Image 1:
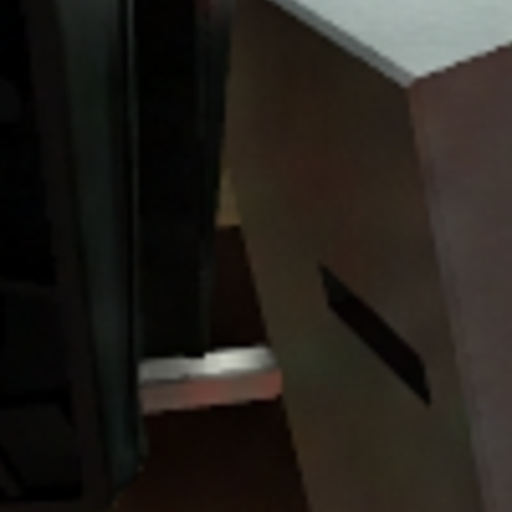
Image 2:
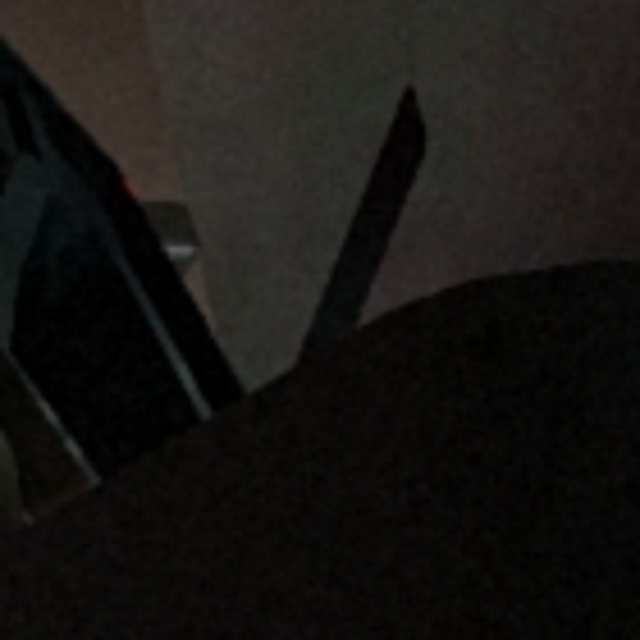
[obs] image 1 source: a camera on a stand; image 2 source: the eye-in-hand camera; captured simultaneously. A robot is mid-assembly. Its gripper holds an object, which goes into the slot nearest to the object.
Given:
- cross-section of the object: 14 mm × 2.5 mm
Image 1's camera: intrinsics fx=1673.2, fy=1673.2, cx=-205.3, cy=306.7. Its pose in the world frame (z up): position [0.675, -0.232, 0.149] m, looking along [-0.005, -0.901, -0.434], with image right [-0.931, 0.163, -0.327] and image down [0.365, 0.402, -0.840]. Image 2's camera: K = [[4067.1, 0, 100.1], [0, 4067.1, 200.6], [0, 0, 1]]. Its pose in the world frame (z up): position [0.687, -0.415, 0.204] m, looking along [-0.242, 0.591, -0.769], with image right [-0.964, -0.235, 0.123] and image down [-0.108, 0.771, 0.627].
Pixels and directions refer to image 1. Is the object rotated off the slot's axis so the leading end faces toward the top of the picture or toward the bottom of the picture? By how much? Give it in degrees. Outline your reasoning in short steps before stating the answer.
Leading end at (276, 370)
10 mm back along its center line: (126, 388)
If it were straight, that would be at (133, 423)
The difference has a component of 35.4 px toward the top of the picture
At about 15.36 px/mm, that's 35.4 / 15.36 = 2.3 mm
Its rear end leans asin(2.3 / 10) = 13° that way, so its leading end points toward the bottom of the picture
Answer: 13° down
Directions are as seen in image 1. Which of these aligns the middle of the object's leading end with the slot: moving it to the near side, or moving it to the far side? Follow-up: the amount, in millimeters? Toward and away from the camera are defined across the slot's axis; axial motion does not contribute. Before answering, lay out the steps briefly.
Image 1: leading end at (276, 370), slot at (372, 330)
Image 2: leading end at (183, 247), slot at (355, 270)
Let g be the gap along the axis, d the offset away from image 1's camera, and s the offset downward in image 1
s ≈ 0.3 mm
In image 1 it looks 6.5 mm out along the axis: 0.96 g + 0.27 d = 6.5
In image 2 it looks 0.0 mm across the axis (down is positive): -1.0 d - 0.07 s = 0.0
Solving: g = 6.8 mm, d = 0.0 mm
Answer: 0.0 mm
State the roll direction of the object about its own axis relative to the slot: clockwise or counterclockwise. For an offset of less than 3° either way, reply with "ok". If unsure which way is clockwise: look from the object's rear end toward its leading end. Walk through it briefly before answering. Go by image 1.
Across its leading end, its midline runs from (274, 385) to (278, 355)
Matched to the slot, that would run from (275, 387) to (277, 353)
So it's rolled about 11° clockwise
Answer: clockwise
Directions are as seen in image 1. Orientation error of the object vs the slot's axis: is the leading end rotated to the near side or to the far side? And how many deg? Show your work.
If it were straight, the object would be seen about 77° from end-on
It's seen about 72° from end-on
Its rear end leans 77 - 72 = 5° to the near side, so its leading end points to the far side
Answer: 5° to the far side
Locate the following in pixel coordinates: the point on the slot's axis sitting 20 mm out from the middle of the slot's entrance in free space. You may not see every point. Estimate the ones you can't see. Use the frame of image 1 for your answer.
(85, 436)
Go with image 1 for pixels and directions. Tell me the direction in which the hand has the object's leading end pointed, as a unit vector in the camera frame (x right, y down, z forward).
[0.99, -0.11, 0.03]
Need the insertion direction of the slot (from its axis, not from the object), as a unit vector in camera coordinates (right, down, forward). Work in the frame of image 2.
[0.96, 0.14, 0.26]
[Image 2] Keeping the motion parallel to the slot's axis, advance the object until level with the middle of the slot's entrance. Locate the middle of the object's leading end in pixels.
(352, 270)
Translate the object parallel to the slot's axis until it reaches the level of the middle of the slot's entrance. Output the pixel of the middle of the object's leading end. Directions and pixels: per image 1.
(374, 334)
